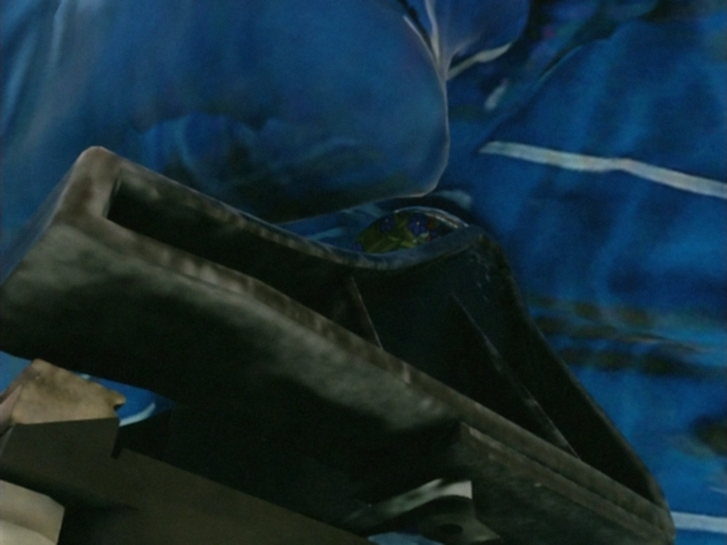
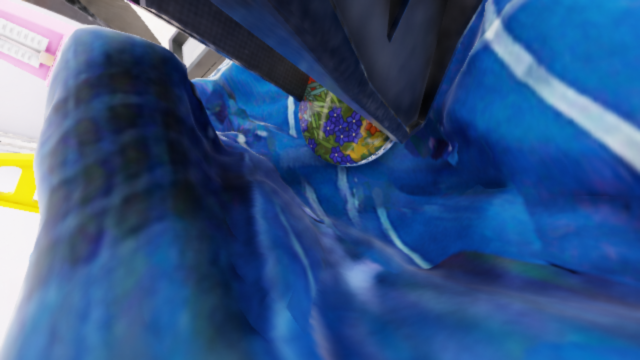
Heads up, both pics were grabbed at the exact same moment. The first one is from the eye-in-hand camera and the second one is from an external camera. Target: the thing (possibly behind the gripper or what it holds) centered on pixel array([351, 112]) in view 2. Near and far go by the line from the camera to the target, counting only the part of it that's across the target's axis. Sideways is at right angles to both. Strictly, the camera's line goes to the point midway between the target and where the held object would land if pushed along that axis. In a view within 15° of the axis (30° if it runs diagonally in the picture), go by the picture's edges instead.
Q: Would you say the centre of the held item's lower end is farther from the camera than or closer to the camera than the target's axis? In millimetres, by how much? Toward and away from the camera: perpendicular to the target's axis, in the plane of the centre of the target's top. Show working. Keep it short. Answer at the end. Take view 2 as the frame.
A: View 2: leading end at (345, 105), target at (351, 112)
View 1: leading end at (410, 293), target at (421, 284)
Let g be the gap along the axis, d the offset away from view 2's camera, and s the offset to the right in view 2
s ≈ 0.4 mm
In view 2 it looks 3.3 mm out along the axis: 0.58 g + 0.81 d = 3.3
In view 1 it looks 3.8 mm out along the axis: 0.5 g - 0.8 d + 0.34 s = 3.8
Solving: g = 6.5 mm, d = -0.5 mm
Answer: 0.5 mm closer

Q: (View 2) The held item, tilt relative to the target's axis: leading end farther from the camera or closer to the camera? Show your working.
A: Leading end at (345, 105)
10 mm back along its center line: (329, 98)
If it were straight, that would be at (332, 91)
The difference has a component of 1.7 px closer to the camera
At about 2.34 px/mm, that's 1.7 / 2.34 = 0.7 mm
Its back end leans asin(0.7 / 10) = 4° that way, so its leading end points farther from the camera
Answer: farther

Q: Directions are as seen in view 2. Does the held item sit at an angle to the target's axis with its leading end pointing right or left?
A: right
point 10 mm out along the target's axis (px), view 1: (406, 296)
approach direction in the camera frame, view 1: [0.46, -0.31, 0.83]
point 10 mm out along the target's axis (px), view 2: (339, 100)
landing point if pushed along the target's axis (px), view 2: (353, 112)
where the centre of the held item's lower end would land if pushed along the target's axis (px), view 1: (420, 285)

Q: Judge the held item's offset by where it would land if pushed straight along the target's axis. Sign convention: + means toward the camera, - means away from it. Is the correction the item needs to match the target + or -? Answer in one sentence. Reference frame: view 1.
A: The correction is +.
